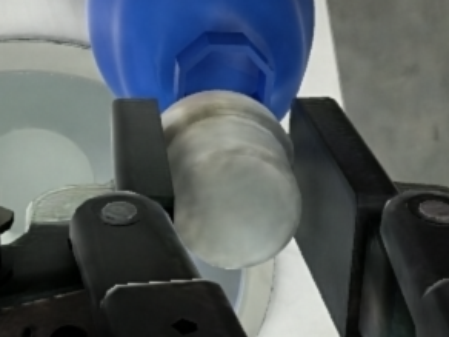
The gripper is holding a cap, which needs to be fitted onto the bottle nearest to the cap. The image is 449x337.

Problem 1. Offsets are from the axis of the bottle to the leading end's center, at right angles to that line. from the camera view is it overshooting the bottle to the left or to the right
to the left
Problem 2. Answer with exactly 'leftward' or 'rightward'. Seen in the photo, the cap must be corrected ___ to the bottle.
rightward
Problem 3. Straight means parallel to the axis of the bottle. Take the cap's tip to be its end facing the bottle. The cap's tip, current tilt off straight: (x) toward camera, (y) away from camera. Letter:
y
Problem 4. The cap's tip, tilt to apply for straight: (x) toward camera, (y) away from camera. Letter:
x
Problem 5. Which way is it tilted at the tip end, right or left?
left
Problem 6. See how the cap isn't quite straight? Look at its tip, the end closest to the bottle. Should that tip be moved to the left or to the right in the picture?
Right
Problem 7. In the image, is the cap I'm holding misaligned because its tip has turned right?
No
